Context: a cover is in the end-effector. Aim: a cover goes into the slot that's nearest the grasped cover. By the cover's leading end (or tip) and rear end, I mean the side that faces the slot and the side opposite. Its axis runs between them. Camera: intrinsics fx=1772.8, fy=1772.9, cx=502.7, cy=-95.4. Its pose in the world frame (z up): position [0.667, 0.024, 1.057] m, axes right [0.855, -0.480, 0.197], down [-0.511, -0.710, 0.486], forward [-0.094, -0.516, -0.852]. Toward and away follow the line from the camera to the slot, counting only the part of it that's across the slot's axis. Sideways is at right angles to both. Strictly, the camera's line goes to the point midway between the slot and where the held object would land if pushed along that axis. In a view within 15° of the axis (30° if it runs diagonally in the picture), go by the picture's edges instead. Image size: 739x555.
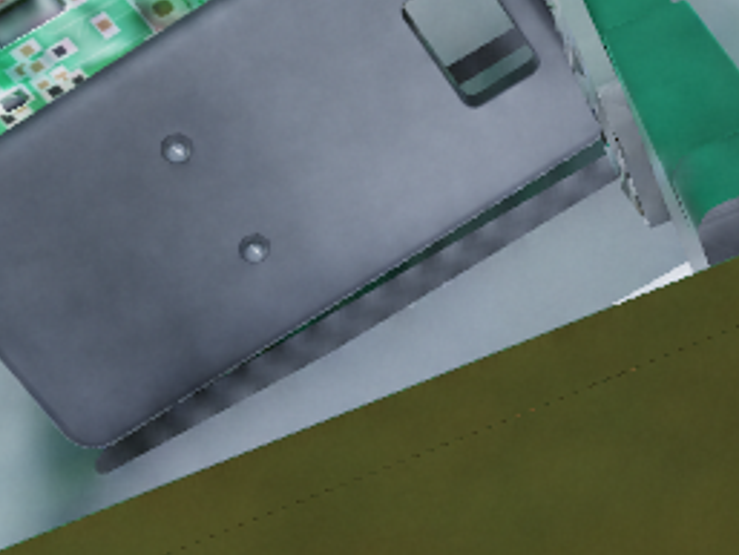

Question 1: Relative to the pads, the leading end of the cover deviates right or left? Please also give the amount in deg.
11.6 degrees right
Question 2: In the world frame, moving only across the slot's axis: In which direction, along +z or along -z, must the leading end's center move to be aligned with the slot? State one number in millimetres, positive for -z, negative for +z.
-0.5
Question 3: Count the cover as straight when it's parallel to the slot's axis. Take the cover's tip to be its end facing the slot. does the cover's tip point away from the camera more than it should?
no
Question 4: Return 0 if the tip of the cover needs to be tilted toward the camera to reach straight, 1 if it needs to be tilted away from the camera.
1
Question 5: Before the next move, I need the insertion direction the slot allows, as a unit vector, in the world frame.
[0.00, -1.00, 0.00]
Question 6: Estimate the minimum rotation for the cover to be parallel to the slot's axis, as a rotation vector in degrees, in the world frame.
[14, 0, -1]
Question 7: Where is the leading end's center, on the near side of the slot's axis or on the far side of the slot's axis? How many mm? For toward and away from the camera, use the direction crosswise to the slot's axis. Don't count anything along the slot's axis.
0.5 mm to the far side
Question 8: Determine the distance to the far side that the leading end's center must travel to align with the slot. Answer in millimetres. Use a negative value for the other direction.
-0.5
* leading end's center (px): (353, 293)
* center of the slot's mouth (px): (368, 311)
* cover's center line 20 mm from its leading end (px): (243, 150)
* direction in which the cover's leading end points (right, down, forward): [0.53, 0.79, 0.30]
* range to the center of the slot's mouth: 19.2 cm
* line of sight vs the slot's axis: 51.4 degrees
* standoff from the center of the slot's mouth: 2.7 mm
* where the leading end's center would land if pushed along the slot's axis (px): (366, 309)
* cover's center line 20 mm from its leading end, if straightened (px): (247, 173)
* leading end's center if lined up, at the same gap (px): (355, 295)
